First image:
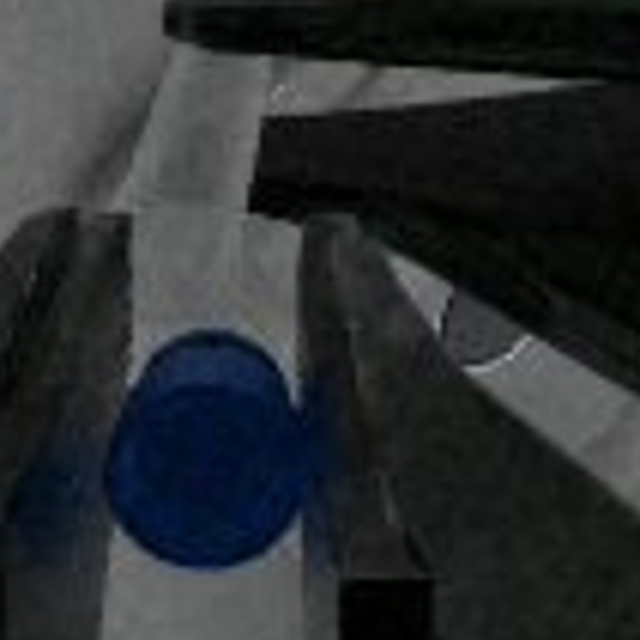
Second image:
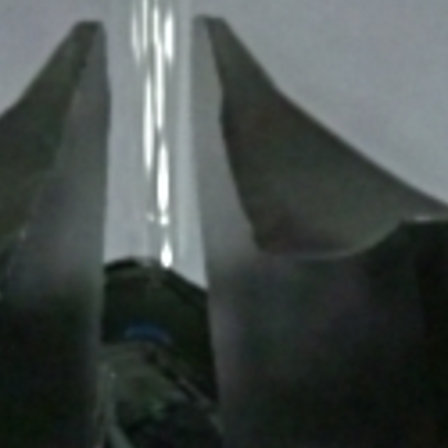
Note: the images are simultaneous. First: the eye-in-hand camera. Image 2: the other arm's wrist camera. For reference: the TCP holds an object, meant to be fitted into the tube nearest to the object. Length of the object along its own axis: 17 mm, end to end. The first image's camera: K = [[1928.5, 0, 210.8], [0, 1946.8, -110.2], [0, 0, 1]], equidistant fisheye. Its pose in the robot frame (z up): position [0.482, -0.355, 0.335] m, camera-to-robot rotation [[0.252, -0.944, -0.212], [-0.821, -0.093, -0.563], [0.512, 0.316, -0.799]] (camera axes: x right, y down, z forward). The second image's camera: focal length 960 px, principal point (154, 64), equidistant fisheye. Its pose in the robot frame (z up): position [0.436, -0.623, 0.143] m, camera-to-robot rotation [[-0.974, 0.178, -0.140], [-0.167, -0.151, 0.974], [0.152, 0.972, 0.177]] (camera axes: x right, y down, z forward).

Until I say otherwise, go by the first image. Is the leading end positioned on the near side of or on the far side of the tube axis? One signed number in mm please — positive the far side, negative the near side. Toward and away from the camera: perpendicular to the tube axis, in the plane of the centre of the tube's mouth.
-4.2
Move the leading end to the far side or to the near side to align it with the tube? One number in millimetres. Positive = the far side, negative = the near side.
+4.2
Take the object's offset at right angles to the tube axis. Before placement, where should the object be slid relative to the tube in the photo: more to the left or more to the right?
It should be slid more to the left.
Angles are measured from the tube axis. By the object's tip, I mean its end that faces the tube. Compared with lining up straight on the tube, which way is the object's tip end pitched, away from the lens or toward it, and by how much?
Away from the lens, 8°
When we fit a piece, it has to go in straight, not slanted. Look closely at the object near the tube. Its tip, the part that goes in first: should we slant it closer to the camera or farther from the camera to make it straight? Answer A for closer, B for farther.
A
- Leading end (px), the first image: (213, 395)
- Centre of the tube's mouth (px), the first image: (166, 263)
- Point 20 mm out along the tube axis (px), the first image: (139, 360)
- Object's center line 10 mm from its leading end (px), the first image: (207, 443)
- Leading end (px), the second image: (147, 343)
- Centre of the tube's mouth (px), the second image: (158, 242)
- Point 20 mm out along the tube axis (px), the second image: (160, 292)
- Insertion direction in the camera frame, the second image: [-0.02, -0.69, -0.73]
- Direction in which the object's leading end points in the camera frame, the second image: [0.12, -0.71, -0.69]
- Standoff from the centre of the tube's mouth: 31.3 mm
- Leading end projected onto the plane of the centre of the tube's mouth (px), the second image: (142, 270)
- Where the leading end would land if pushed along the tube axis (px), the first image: (243, 235)
